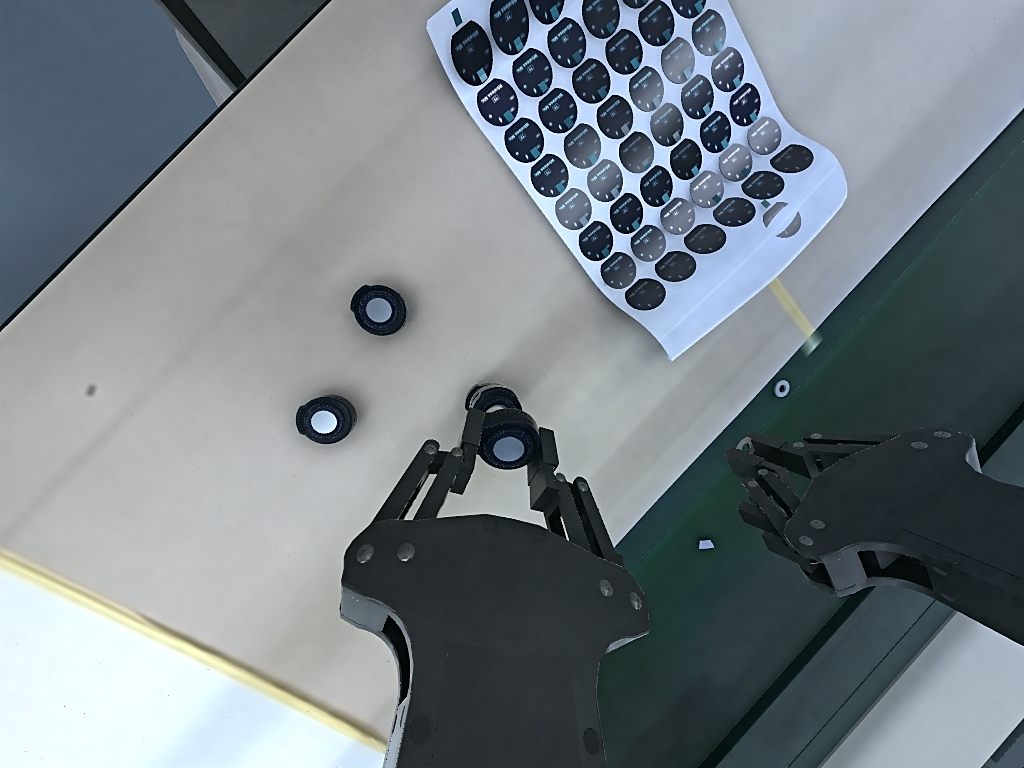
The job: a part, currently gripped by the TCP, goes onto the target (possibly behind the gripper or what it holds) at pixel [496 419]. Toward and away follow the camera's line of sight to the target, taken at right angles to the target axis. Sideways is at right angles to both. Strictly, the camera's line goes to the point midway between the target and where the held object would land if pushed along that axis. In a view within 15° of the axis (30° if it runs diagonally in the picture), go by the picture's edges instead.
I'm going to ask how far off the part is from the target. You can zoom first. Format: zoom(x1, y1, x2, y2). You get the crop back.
zoom(460, 370, 560, 470)
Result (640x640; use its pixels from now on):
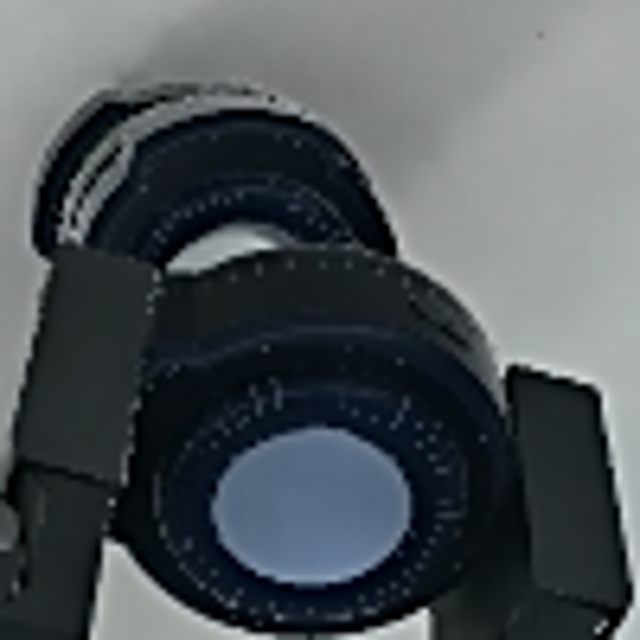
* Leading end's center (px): [296, 400]
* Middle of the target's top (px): [234, 314]
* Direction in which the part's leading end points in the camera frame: [-0.03, -0.47, 0.88]
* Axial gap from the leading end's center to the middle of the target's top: 20.4 mm
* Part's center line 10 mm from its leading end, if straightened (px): [320, 443]
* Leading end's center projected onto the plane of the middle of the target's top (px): [257, 329]
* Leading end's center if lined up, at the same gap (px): [271, 384]

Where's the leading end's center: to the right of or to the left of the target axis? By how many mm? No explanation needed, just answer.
1.2 mm right

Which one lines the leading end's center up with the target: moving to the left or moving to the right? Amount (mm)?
1.2 mm left

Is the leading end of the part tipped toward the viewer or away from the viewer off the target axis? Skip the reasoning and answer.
Toward

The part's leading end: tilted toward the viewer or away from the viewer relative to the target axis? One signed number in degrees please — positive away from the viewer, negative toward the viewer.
-14

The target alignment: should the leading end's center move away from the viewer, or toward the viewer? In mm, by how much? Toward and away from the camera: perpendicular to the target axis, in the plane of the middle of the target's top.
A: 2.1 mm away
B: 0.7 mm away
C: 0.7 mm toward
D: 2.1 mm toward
D

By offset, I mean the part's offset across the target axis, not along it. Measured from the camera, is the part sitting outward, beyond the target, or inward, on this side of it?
Outward

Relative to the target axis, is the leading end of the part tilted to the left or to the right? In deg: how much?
16 degrees right
